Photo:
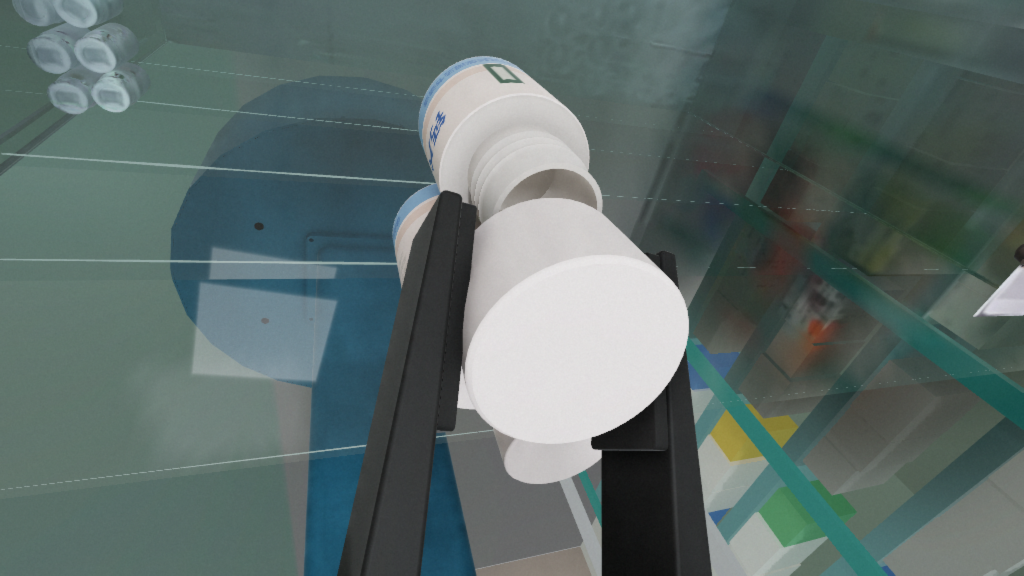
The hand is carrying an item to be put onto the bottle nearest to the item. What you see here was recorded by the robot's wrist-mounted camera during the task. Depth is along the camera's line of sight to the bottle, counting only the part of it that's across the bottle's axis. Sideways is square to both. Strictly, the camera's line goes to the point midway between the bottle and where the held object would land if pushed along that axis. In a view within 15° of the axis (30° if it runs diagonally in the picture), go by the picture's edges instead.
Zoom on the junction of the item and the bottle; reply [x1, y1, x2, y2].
[340, 150, 700, 510]
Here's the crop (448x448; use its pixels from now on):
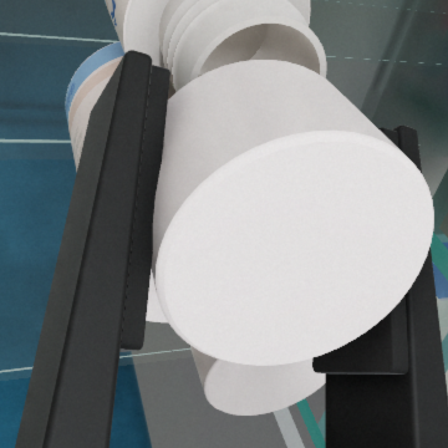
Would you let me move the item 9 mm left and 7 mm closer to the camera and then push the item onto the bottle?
No. That move goes the wrong way. Swing the item's tail end 8° farther from the camera, pivoting on its leading end. Shift the item 9 mm right and 7 mm closer to the camera. Then push it straight on.
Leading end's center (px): (249, 169)
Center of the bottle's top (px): (258, 85)
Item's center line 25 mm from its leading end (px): (298, 258)
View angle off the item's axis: 35°
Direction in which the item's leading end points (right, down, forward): [-0.23, -0.50, 0.84]
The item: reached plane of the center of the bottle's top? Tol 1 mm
No
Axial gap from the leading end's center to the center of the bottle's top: 10 mm
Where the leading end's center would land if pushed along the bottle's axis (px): (232, 139)
